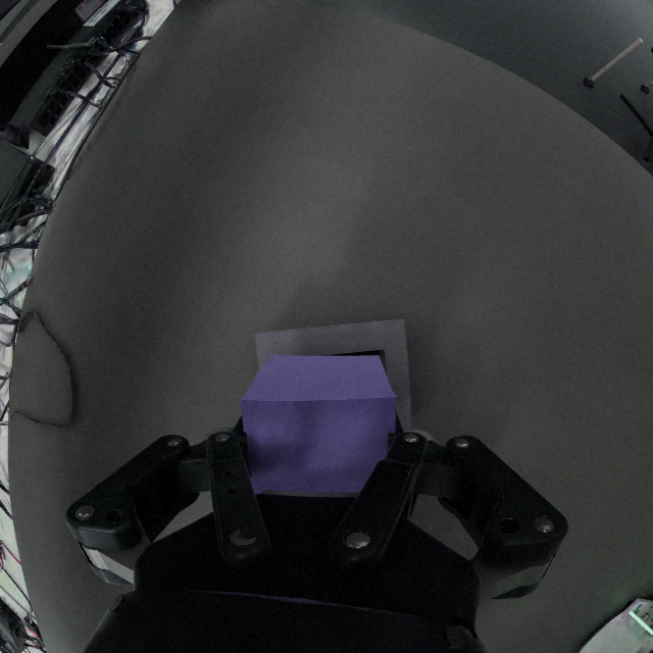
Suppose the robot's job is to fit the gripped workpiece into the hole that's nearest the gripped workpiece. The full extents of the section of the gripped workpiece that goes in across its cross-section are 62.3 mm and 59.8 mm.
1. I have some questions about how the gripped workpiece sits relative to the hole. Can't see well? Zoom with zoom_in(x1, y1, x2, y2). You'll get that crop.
zoom_in(220, 290, 430, 500)
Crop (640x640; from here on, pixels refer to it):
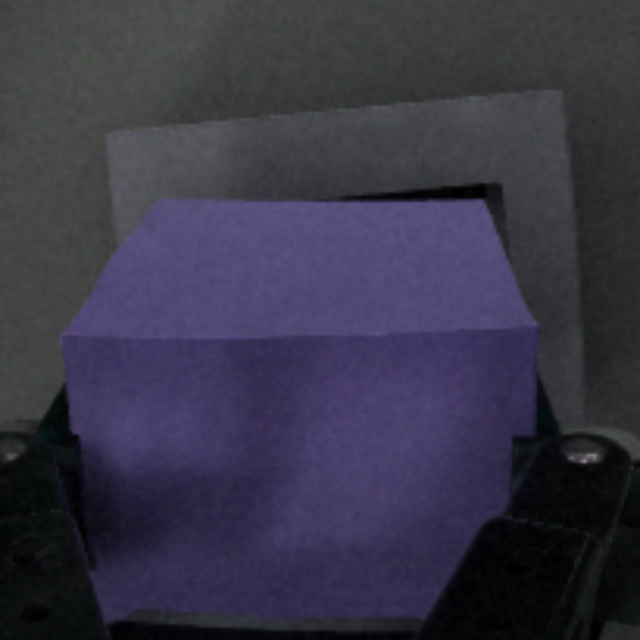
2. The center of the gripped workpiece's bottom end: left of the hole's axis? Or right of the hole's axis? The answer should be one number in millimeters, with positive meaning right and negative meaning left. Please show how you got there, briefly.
Leading end at (324, 347), hole at (365, 339)
Gap along the axis ≈ 18.0 mm
Pushed straight in, it lands at (328, 327)
Its miss has a component of 37.8 px left
Scale that way ≈ 4.86 px/mm
Offset = 37.8 / 4.86 = 7.8 mm
Answer: -7.8
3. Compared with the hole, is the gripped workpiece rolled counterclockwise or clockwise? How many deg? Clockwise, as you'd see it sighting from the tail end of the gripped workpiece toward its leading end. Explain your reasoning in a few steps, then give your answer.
Across its leading end, its midline runs from (165, 344) to (486, 347)
Matched to the hole, that would run from (166, 357) to (486, 334)
So it's rolled about 5° clockwise
Answer: clockwise, 5 degrees
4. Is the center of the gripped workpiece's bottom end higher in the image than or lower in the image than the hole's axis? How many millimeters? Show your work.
Leading end at (324, 347), hole at (365, 339)
Gap along the axis ≈ 18.0 mm
Pushed straight in, it lands at (328, 327)
Its miss has a component of 12.3 px up in the image
Scale that way ≈ 4.67 px/mm
Offset = 12.3 / 4.67 = 2.6 mm
Answer: higher, 2.6 mm
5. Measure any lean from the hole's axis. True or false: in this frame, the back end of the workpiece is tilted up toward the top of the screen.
False
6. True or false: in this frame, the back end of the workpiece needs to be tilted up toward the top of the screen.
True
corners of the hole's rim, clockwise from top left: (199, 209), (509, 180), (529, 462), (232, 487)
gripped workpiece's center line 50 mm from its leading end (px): (306, 483)
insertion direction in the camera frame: [0.04, -0.01, 1.00]
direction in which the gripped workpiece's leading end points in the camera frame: [0.05, -0.17, 0.98]
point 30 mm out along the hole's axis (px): (365, 378)
